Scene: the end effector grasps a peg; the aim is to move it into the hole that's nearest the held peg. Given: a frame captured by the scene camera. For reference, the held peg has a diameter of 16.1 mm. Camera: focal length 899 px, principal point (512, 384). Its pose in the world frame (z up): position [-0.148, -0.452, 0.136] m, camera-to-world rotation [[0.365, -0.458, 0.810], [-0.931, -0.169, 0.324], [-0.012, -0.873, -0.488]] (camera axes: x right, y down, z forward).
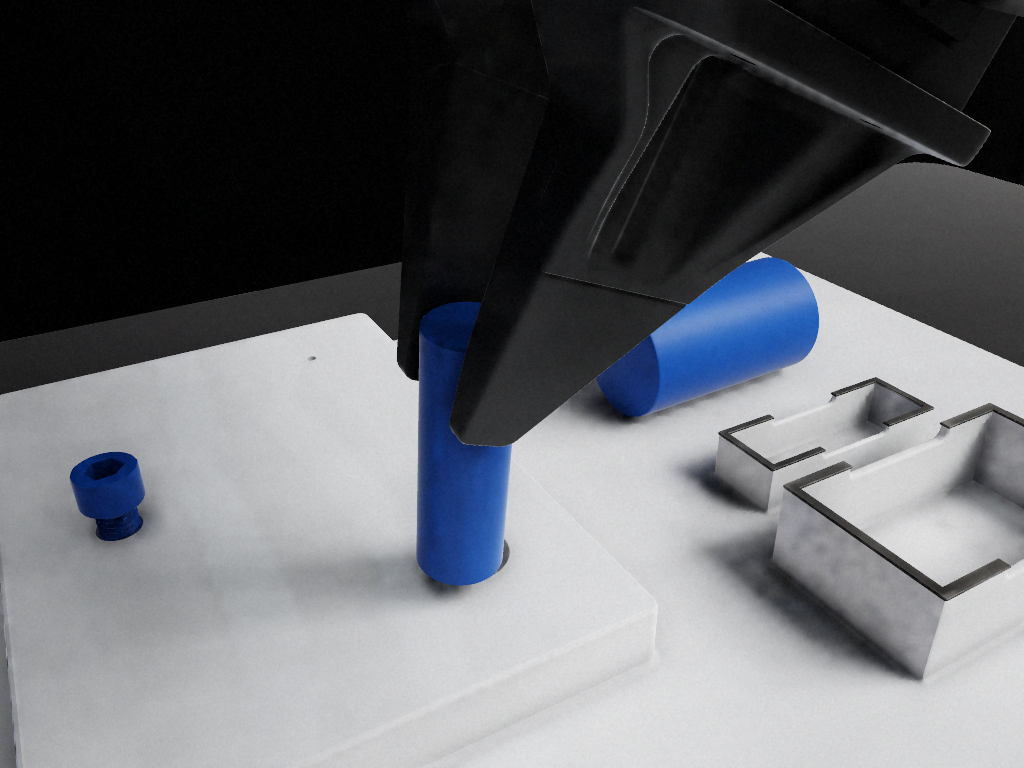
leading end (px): (459, 556)
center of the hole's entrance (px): (466, 552)
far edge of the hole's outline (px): (464, 525)
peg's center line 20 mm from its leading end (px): (463, 472)
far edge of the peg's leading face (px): (458, 526)
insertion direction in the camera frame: [0.01, 0.87, 0.49]
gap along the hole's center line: 5.4 mm
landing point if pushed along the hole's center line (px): (460, 578)
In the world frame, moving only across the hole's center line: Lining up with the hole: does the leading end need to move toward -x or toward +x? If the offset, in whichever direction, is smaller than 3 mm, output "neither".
+x
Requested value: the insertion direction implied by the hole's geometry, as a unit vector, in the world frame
[0.00, 0.00, -1.00]
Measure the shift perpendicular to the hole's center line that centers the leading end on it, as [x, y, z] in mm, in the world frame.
[7.4, 2.1, 0.0]
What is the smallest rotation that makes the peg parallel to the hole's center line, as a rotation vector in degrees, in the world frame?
[-6, 2, 0]
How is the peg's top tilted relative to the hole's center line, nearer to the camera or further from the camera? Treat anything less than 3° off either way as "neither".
nearer
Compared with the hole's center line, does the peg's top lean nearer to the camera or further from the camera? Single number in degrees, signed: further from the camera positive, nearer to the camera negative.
-4
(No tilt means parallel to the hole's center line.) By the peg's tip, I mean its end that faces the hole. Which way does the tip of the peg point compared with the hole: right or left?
Left
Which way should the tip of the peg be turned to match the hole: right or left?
Right
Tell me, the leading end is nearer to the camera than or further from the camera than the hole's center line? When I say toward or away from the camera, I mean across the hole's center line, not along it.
nearer
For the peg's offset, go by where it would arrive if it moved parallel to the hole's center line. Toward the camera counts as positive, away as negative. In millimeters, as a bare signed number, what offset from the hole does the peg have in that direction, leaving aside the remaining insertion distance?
7.5
